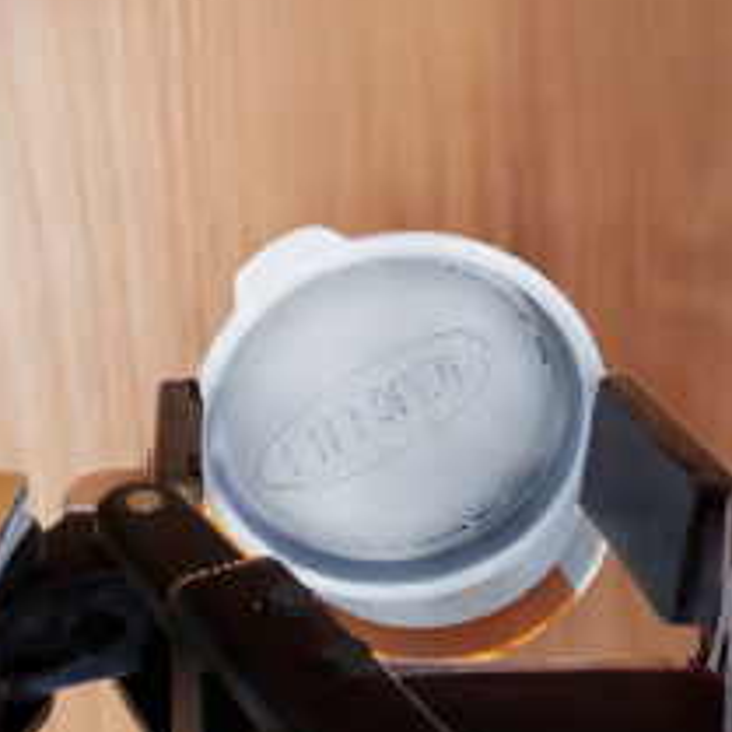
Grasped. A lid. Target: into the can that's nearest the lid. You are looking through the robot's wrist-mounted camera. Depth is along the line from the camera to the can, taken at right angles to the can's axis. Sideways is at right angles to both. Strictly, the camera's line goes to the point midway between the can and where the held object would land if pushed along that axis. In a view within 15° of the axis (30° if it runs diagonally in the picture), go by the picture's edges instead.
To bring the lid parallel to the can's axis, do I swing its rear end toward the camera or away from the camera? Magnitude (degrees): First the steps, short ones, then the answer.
If it were straight, the lid would be seen about 20° from end-on
It's seen about 27° from end-on
Its rear end leans 27 - 20 = 7° away from the camera, so its leading end points toward the camera
So: 7 deg toward
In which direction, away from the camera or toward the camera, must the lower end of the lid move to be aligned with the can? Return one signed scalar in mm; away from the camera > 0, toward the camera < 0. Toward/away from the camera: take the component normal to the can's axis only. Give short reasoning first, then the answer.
Leading end at [383, 409], can at [431, 513]
Gap along the axis ≈ 8.7 mm
Pushed straight in, it lands at [377, 394]
Its miss has a component of 130.3 px toward the camera
Scale that way ≈ 5.18 px/mm
Offset = 130.3 / 5.18 = 25.2 mm
So: 25.2
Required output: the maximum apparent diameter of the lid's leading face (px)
363
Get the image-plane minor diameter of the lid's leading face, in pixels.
316
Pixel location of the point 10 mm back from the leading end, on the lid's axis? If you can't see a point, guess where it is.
[395, 436]
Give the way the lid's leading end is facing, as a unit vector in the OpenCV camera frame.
[0.06, -0.39, 0.92]
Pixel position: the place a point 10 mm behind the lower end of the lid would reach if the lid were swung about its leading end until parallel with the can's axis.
[392, 429]
